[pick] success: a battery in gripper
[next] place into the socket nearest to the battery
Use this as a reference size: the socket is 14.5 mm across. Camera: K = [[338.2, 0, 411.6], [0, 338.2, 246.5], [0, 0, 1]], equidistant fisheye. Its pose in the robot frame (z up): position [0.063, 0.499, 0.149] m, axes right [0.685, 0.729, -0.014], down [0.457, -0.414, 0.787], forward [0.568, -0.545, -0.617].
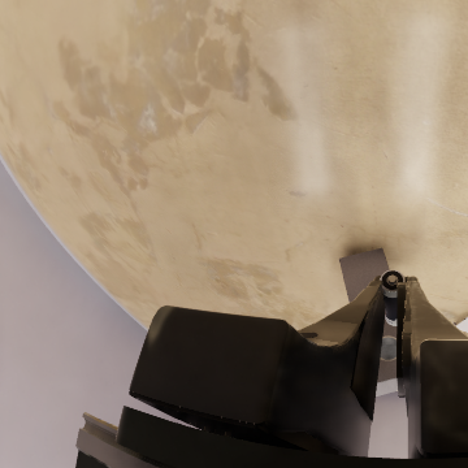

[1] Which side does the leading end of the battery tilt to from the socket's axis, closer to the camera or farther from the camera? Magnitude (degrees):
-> 5 deg farther
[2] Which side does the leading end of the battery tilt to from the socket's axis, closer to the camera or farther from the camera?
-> farther
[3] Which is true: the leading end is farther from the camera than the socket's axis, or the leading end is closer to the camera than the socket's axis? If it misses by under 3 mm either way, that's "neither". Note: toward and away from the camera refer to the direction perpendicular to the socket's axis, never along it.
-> farther
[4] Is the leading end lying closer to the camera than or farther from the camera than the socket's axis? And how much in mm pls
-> 4.2 mm farther
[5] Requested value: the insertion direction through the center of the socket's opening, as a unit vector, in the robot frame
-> [0.73, -0.69, 0.00]
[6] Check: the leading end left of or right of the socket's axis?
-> right
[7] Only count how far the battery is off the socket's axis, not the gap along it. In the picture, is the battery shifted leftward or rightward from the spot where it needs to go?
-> It's shifted rightward.
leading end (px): (395, 317)
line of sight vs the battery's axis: 21 deg
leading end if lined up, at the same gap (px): (384, 325)
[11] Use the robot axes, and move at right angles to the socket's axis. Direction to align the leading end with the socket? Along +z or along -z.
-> +z
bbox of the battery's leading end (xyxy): [385, 308, 405, 326]
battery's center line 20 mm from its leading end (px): (394, 302)
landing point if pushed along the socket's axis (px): (397, 340)
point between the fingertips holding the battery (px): (393, 279)
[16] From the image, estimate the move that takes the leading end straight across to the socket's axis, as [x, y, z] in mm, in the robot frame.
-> [-3.7, -3.9, 5.1]
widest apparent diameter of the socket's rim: 24 px
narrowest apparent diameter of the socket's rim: 22 px
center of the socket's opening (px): (388, 348)
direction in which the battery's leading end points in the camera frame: [-0.01, 0.54, 0.84]
